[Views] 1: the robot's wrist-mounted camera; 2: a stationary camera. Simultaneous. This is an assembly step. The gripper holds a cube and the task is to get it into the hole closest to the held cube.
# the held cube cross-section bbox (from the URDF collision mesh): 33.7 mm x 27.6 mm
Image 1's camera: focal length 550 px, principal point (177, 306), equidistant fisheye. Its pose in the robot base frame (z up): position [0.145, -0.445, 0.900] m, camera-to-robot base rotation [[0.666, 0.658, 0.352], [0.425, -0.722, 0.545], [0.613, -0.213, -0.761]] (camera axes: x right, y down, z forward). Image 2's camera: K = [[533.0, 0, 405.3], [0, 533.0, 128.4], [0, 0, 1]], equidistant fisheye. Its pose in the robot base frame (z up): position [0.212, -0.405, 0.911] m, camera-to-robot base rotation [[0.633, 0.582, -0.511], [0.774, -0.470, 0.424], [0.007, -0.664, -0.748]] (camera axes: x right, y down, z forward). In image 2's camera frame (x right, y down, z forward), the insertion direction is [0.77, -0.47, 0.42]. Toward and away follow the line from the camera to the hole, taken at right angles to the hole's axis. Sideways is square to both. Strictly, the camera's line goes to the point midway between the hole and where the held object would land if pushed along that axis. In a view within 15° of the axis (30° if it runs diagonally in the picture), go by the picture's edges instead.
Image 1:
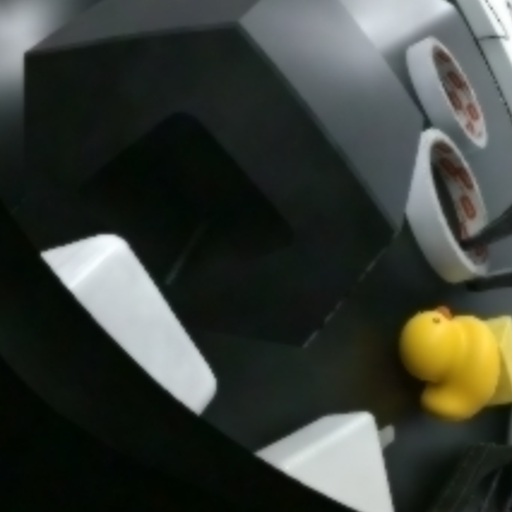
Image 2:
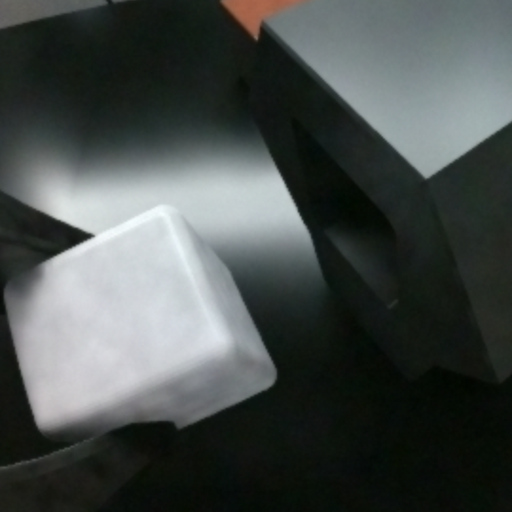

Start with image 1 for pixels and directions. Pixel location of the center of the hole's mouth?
(176, 212)

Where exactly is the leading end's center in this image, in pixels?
(108, 315)

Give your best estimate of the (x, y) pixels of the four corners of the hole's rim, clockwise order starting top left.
(71, 191), (184, 104), (302, 240), (171, 291)

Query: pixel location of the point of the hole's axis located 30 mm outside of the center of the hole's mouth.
(88, 342)

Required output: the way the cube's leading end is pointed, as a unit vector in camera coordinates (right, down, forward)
[0.56, -0.63, 0.54]

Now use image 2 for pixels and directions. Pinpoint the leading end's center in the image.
(231, 299)

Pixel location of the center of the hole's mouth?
(346, 223)

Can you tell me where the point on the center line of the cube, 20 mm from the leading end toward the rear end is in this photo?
(132, 346)

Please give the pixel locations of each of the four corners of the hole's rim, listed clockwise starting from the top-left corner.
(288, 109), (396, 227), (398, 319), (314, 220)

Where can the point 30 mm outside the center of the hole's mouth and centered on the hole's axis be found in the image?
(202, 314)

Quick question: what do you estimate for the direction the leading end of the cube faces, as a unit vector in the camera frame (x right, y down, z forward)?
[0.86, -0.42, 0.30]

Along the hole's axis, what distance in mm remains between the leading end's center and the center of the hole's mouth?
24.3 mm

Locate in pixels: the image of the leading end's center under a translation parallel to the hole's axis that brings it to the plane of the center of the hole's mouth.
(347, 225)

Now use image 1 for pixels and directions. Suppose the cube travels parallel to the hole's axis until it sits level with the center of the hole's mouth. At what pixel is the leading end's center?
(177, 214)

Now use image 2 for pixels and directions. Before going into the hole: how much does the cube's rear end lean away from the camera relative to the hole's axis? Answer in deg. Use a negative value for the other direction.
7

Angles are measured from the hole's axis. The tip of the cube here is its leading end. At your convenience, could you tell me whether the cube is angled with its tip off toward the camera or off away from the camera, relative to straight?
Toward

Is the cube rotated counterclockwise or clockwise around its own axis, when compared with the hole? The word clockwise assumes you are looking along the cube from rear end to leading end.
Clockwise

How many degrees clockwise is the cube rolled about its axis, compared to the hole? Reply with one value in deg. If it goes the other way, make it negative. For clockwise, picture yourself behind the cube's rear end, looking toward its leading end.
8

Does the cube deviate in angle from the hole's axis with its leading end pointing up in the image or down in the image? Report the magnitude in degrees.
6° down

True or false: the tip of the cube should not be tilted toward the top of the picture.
False

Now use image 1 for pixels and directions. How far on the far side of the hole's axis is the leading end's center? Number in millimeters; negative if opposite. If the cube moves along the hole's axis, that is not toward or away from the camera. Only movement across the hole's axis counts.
0.4
